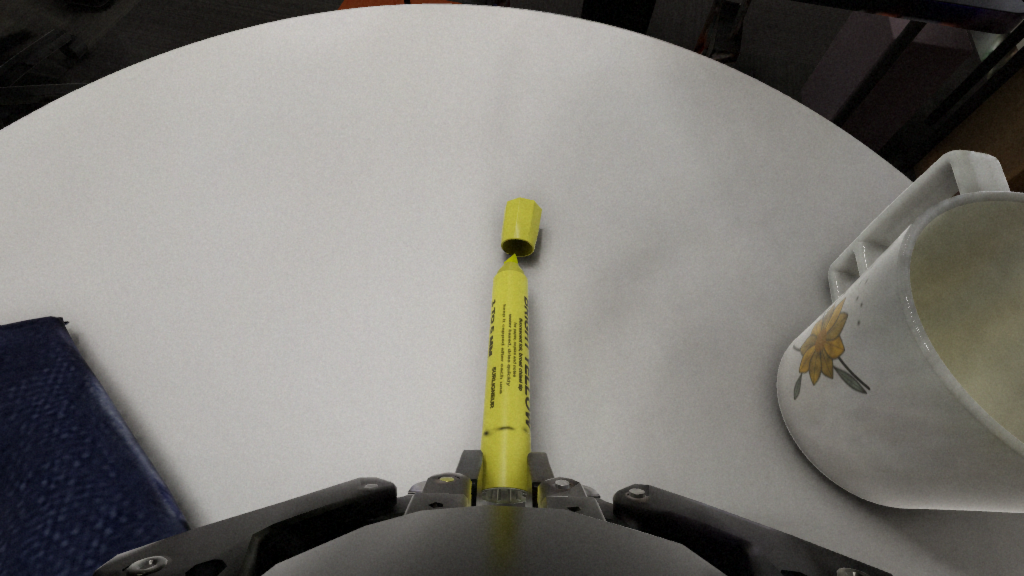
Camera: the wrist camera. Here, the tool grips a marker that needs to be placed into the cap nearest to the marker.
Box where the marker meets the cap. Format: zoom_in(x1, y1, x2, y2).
zoom_in(450, 220, 550, 320)
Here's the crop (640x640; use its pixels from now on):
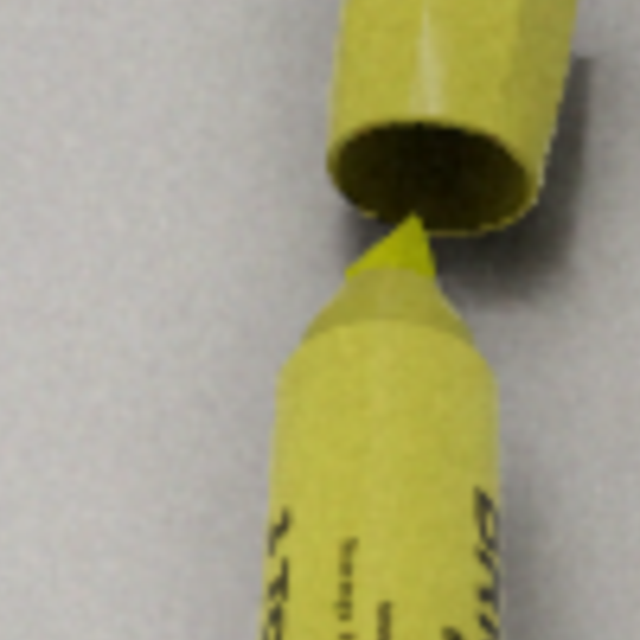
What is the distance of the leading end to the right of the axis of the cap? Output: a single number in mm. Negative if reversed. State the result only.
-2.0
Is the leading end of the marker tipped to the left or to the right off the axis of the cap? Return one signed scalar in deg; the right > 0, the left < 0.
-5
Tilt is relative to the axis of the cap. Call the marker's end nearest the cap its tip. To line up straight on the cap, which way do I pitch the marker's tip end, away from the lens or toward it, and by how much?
Toward the lens, 11°
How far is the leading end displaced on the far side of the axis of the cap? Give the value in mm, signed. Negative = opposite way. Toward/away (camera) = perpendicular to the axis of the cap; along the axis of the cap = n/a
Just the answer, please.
+0.3
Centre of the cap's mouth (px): (431, 178)
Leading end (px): (397, 228)
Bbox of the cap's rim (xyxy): [335, 122, 528, 232]
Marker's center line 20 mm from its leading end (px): (391, 436)
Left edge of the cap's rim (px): (334, 163)
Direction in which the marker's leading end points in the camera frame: [0.02, -0.77, 0.64]
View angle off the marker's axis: 47 deg
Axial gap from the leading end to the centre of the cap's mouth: 4.5 mm
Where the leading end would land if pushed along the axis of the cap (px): (405, 177)
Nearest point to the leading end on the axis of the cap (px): (424, 229)
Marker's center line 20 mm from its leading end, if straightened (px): (361, 464)
